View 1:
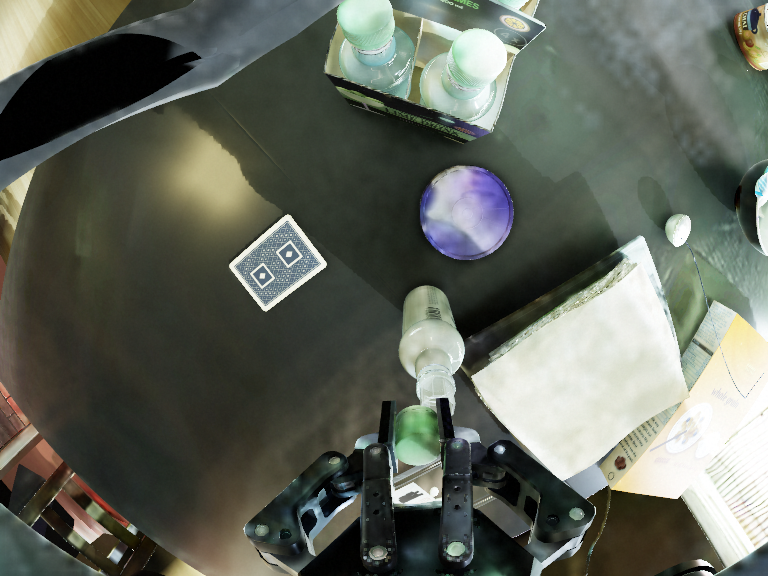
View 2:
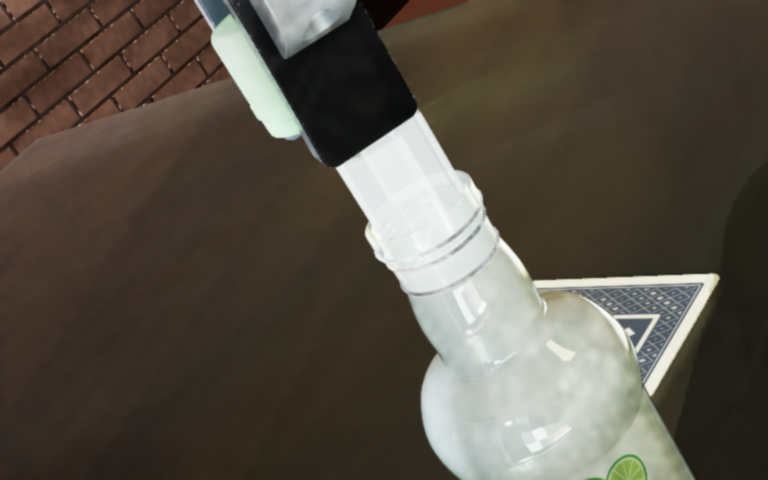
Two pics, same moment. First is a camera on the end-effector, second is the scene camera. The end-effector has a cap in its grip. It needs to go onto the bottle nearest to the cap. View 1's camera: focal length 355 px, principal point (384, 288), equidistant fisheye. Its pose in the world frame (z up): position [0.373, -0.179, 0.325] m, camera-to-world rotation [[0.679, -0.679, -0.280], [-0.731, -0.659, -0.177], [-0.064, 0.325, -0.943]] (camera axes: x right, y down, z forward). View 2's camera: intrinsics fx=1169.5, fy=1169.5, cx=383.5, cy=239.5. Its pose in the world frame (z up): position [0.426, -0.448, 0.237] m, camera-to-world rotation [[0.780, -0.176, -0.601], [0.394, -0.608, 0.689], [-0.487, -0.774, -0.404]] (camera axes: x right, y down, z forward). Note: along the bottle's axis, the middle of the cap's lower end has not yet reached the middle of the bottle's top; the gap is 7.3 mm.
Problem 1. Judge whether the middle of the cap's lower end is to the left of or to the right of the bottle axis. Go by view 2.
left
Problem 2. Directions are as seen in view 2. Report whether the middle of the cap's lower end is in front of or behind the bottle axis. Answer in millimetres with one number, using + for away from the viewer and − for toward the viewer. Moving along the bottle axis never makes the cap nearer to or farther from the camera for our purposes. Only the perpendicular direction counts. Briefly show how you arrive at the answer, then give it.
View 2: leading end at (323, 101), bottle at (373, 133)
View 1: leading end at (417, 422), bottle at (437, 408)
Let g be the gap along the axis, d the offset away from view 2's camera, and s the offset to the right in view 2
s ≈ -5.0 mm
In view 2 it looks 10.6 mm out along the axis: 0.94 g + 0.33 d = 10.6
In view 1 it looks -12.3 mm across the axis (right is positive): -0.98 d + 0.22 s = -12.3
Solving: g = 7.3 mm, d = 11.4 mm
=> 11.4
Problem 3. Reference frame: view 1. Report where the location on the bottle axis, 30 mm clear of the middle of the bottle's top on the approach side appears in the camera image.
(441, 444)
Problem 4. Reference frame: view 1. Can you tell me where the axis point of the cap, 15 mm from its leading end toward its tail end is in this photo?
(417, 440)
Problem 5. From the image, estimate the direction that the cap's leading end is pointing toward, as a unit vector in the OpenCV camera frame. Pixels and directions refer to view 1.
[0.06, -0.33, 0.94]
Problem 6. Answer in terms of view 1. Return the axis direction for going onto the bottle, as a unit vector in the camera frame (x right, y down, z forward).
[0.06, -0.33, 0.94]
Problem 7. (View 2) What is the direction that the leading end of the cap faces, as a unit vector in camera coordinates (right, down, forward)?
[0.49, 0.77, 0.41]
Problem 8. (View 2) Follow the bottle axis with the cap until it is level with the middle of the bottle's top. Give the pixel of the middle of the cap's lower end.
(342, 130)
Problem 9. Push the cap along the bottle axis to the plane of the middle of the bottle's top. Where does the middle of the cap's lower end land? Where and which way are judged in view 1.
(416, 414)
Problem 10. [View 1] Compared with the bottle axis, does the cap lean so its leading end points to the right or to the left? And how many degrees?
0°
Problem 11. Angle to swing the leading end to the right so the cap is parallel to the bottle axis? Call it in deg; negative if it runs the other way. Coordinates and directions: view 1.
0
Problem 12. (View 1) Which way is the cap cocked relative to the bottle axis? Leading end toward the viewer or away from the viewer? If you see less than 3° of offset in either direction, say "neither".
neither
